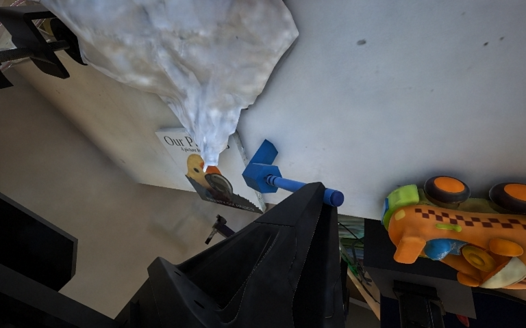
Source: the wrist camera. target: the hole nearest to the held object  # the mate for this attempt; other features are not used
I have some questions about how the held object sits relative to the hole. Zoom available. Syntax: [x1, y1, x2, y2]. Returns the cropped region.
[200, 130, 300, 230]
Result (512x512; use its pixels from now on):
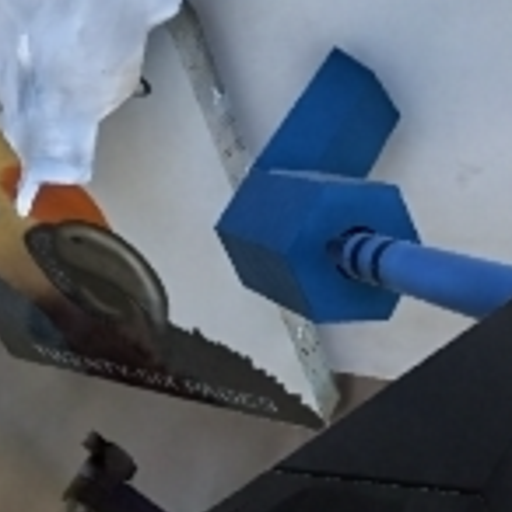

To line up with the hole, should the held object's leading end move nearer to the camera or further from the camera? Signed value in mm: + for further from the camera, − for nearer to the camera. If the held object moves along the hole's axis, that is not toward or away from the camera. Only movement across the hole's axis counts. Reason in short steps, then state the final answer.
Leading end at [333, 247], hole at [358, 253]
Gap along the axis ≈ 0.8 mm
Pushed straight in, it lands at [331, 246]
Its miss has a component of 28.1 px nearer to the camera
Scale that way ≈ 4.84 px/mm
Offset = 28.1 / 4.84 = 5.8 mm
=> +5.8

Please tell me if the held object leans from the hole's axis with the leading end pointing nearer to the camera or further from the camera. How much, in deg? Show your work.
Leading end at [333, 247]
50 mm back along its center line: [491, 292]
If it were straight, that would be at [508, 303]
The difference has a component of 18.9 px nearer to the camera
At about 6.2 px/mm, that's 18.9 / 6.2 = 3.0 mm
Its back end leans asin(3.0 / 50) = 3° that way, so its leading end points further from the camera
=> 3 degrees further

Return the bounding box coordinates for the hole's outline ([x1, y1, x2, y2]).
[334, 226, 382, 280]

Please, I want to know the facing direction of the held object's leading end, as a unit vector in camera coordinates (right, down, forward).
[-0.39, -0.04, 0.92]
